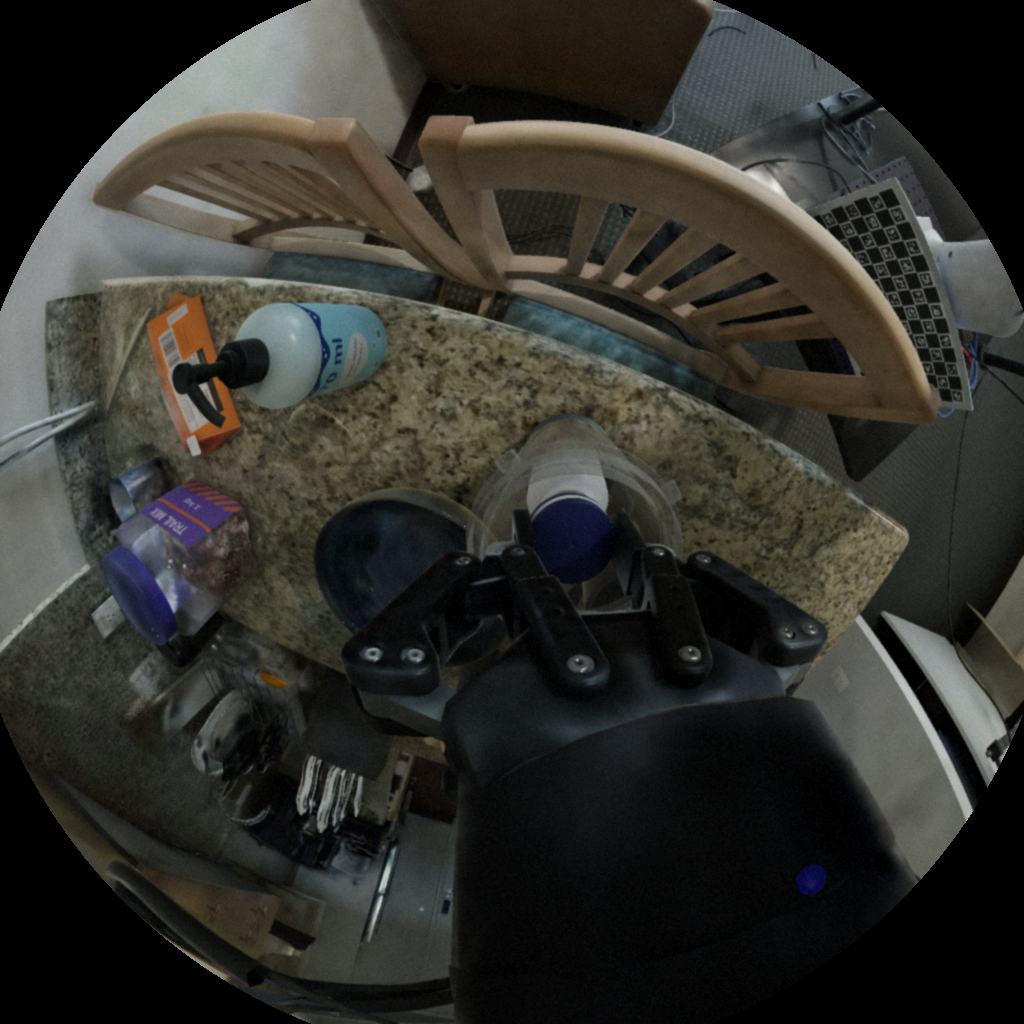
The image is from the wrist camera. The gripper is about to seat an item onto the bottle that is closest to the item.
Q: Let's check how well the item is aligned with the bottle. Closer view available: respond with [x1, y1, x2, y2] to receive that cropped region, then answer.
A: [470, 460, 670, 660]
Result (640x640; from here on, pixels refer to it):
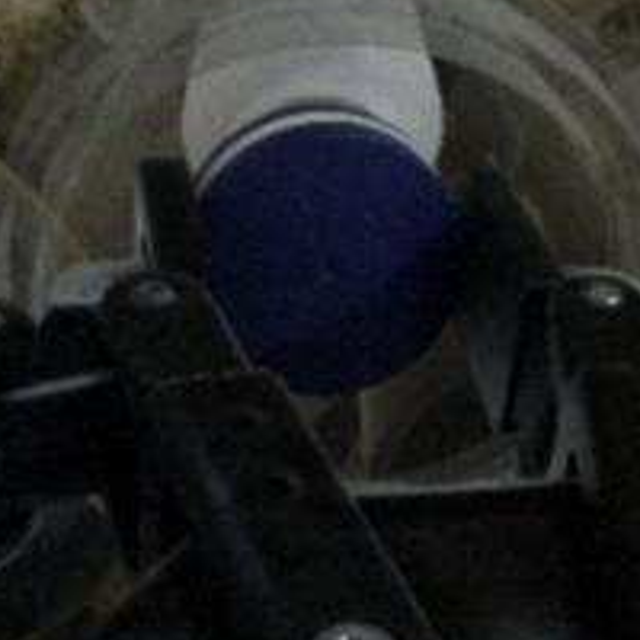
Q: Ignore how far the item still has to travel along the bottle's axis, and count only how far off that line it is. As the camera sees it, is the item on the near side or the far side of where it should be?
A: the near side
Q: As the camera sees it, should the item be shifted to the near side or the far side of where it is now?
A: the far side
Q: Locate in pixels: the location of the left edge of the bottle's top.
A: (224, 181)
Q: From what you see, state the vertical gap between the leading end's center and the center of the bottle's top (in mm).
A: 36.1 mm
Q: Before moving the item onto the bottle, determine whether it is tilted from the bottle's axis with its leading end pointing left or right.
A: left
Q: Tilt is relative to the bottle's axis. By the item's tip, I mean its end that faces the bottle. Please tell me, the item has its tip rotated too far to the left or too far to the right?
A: Too far to the left.
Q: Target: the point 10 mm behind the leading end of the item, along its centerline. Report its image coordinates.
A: (325, 262)
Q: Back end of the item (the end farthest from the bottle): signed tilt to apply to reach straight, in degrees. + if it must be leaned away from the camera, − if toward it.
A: 9.4°
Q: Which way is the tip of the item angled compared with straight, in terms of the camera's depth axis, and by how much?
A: Away from the camera, 9.4°
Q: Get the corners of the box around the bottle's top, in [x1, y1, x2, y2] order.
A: [225, 93, 405, 255]
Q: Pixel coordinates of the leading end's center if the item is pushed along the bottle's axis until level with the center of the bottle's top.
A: (310, 132)
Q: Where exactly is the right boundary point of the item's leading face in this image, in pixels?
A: (447, 224)
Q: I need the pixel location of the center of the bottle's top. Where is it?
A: (315, 177)
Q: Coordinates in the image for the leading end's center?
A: (314, 237)
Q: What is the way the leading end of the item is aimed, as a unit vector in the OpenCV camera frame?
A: [-0.01, -0.29, 0.96]
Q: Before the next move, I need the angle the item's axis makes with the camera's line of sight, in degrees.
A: 22.1°
